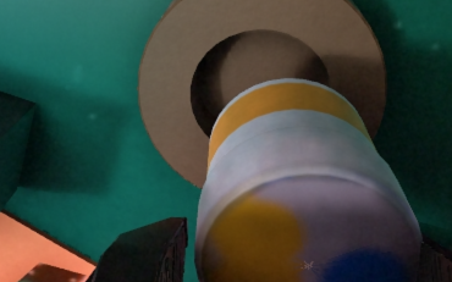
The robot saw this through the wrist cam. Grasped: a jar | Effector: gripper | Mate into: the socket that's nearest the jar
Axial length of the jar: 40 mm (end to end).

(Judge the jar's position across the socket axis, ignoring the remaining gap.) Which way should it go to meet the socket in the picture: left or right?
Left
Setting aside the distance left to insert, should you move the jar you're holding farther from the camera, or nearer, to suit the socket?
Nearer
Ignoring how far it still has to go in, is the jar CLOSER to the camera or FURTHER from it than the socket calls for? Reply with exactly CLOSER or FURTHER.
FURTHER
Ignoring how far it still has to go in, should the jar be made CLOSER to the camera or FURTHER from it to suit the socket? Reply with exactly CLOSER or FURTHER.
CLOSER
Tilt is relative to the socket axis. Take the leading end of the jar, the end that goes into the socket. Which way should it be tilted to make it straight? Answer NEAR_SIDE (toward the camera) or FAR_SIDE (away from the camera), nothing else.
FAR_SIDE
